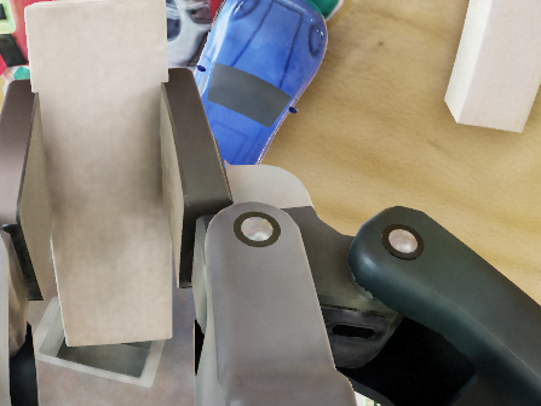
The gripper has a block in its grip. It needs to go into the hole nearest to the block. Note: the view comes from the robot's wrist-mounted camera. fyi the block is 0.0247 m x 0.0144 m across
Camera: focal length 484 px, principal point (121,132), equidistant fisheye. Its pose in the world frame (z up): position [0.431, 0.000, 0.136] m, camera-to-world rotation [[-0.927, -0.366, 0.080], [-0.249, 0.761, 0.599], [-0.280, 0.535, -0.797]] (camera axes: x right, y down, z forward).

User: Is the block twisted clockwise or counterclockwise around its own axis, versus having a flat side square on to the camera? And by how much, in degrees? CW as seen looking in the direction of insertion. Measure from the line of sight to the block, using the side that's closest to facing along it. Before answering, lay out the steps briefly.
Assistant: Across its leading end, its midline runs from (67,327) to (168,320)
Square to the camera, that would run from (67,327) to (168,320)
So it's rolled about 0°
Final answer: 0°
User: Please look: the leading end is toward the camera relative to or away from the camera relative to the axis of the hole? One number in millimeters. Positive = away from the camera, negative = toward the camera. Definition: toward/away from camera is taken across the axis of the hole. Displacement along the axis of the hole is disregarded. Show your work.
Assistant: Leading end at (117,324), hole at (98,339)
Gap along the axis ≈ 8.6 mm
Pushed straight in, it lands at (119,342)
Its miss has a component of 5.9 px toward the camera
Scale that way ≈ 3.18 px/mm
Offset = 5.9 / 3.18 = 1.9 mm
Final answer: -1.9
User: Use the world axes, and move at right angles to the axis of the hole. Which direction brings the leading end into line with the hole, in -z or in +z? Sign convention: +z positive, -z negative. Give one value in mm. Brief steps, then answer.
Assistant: Move right ≈ -5.4 mm, along [-0.88, -0.28, -0.39]
Move away from the camera ≈ 1.9 mm, along [0.37, 0.12, -0.92]
z: -5.4 × -0.39 + 1.9 × -0.92 = 0.4 mm
Final answer: 0.4
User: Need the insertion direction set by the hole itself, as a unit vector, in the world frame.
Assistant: [-0.30, 0.95, 0.00]
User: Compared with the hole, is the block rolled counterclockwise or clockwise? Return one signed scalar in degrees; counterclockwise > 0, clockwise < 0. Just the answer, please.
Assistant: 21
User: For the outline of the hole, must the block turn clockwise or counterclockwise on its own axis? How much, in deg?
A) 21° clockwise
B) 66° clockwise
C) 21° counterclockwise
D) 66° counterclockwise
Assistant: A
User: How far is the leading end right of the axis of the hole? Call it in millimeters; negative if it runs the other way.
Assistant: 5.4
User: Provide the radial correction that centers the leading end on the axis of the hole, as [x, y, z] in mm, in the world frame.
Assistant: [5.4, 1.7, 0.4]
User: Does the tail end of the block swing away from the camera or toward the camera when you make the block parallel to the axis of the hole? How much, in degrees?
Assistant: toward, 15°
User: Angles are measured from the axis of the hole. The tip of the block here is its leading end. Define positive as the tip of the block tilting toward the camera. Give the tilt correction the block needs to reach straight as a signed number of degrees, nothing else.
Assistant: -15
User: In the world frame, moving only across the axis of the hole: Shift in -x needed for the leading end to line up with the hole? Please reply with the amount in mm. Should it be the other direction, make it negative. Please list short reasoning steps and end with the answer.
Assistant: Move right ≈ -5.4 mm, along [-0.88, -0.28, -0.39]
Move away from the camera ≈ 1.9 mm, along [0.37, 0.12, -0.92]
x: -5.4 × -0.88 + 1.9 × 0.37 = 5.5 mm
Final answer: -5.5
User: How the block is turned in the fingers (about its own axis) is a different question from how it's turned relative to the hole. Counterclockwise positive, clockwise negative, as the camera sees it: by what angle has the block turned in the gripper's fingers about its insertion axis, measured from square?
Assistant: 2°
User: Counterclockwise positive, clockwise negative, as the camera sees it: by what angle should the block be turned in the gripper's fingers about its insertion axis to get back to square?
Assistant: -2°
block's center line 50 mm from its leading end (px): (103,129)
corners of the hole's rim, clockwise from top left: (61,303), (157,324), (140,378), (37,352)
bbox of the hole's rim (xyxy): [37, 303, 157, 378]
